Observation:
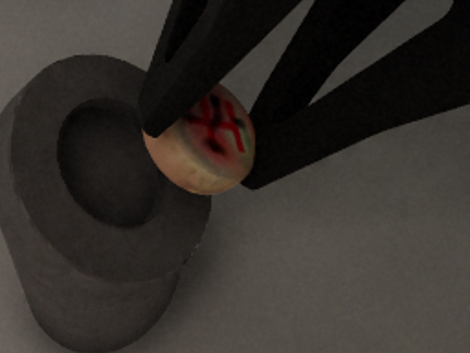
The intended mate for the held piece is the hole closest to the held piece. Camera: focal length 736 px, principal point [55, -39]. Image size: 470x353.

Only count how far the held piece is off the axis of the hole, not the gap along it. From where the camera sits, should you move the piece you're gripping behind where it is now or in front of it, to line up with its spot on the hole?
In front
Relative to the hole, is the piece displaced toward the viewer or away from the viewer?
Away from the viewer
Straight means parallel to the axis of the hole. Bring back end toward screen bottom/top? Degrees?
Toward screen bottom, 5°
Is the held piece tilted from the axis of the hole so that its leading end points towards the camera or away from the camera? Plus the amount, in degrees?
towards, 6°
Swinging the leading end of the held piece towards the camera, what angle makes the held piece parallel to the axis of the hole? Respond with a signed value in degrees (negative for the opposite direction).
-6
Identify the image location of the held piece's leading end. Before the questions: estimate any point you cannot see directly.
[186, 142]
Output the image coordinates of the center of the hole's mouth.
[116, 160]
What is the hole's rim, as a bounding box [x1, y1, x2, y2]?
[56, 98, 171, 227]
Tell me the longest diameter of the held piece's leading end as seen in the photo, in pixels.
118 px
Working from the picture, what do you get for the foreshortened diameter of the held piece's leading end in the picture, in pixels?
78 px
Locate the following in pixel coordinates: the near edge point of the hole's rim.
[67, 188]
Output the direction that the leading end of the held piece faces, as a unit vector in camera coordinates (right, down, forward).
[-0.46, 0.59, 0.66]
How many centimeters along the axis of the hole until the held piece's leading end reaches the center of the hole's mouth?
1.2 cm
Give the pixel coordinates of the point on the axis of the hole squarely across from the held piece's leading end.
[141, 144]
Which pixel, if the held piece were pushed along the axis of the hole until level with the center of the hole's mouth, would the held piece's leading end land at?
[160, 157]
